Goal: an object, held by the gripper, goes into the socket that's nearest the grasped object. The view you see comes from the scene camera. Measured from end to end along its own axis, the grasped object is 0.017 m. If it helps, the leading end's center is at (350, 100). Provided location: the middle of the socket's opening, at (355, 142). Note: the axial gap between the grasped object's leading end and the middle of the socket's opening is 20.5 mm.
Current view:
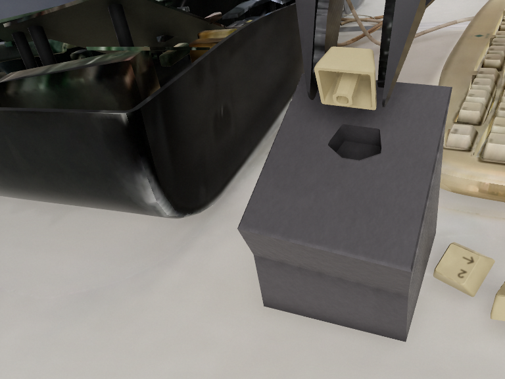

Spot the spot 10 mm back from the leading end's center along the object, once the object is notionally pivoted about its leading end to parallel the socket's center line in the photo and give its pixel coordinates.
(348, 77)
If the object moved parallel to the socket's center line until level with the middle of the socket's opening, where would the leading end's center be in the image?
(353, 140)
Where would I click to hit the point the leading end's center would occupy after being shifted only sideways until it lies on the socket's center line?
(352, 102)
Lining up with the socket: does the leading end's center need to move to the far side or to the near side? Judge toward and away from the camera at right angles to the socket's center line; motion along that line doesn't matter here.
Near side
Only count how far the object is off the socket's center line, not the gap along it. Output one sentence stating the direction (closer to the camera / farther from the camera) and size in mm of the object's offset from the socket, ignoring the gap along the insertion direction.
The object is 0.8 mm farther from the camera.
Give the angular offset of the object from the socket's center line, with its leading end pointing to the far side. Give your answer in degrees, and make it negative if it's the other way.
3.2
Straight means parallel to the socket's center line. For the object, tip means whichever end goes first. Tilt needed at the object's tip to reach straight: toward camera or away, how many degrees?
Toward, 3.2°
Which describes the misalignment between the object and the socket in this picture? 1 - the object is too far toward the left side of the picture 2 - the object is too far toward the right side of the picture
1
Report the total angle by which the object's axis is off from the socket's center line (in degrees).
3.3
